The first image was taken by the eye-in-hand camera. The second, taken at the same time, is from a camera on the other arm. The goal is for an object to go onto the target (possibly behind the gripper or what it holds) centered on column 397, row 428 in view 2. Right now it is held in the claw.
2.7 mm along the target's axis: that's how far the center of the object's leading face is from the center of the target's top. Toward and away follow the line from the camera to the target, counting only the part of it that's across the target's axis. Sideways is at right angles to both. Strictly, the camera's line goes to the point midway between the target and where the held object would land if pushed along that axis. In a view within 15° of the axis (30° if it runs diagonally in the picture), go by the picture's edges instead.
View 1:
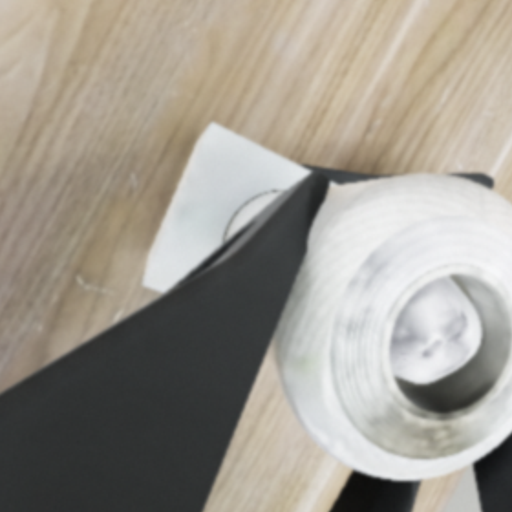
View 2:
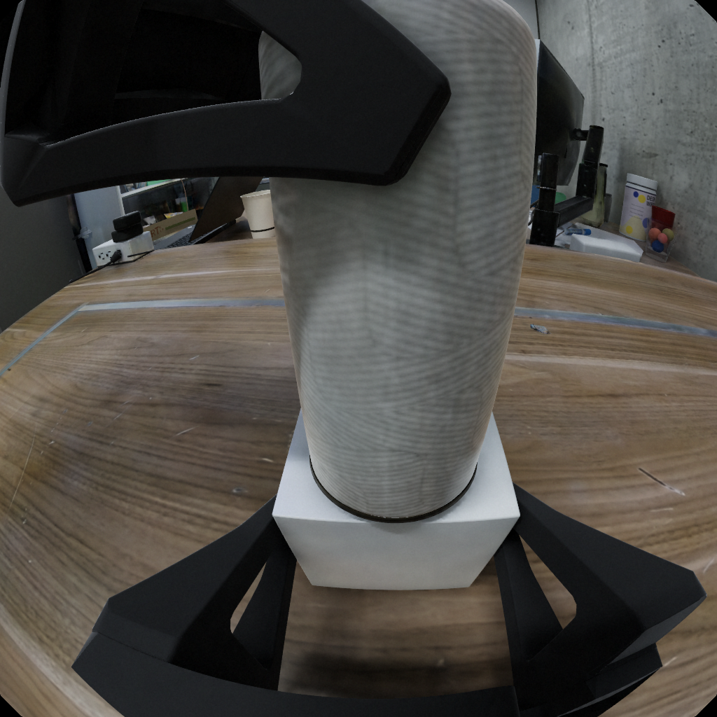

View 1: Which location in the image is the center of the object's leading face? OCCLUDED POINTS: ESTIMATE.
(282, 250)
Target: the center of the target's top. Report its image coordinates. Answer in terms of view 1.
(256, 236)
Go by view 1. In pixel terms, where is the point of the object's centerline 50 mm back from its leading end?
(325, 274)
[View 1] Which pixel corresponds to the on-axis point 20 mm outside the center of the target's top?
(269, 244)
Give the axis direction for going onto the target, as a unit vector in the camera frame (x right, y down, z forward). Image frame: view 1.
[-0.31, -0.13, 0.94]
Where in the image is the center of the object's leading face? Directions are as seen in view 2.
(393, 450)
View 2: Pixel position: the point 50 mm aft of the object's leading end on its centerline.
(400, 278)
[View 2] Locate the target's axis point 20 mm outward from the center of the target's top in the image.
(398, 379)
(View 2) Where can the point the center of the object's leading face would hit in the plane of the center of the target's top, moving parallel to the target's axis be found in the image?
(393, 456)
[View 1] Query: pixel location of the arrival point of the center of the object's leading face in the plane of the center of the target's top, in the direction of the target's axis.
(280, 249)
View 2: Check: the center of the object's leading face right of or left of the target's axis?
Left
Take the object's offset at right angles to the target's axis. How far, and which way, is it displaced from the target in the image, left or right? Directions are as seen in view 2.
0.7 mm left
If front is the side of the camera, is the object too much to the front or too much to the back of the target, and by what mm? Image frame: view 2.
Too much to the front, 11.2 mm.
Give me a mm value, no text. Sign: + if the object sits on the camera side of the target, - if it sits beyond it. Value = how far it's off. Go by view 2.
11.2
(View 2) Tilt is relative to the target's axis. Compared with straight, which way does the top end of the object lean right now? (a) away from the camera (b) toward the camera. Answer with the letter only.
a
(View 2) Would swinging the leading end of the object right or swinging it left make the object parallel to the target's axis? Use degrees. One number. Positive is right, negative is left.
1
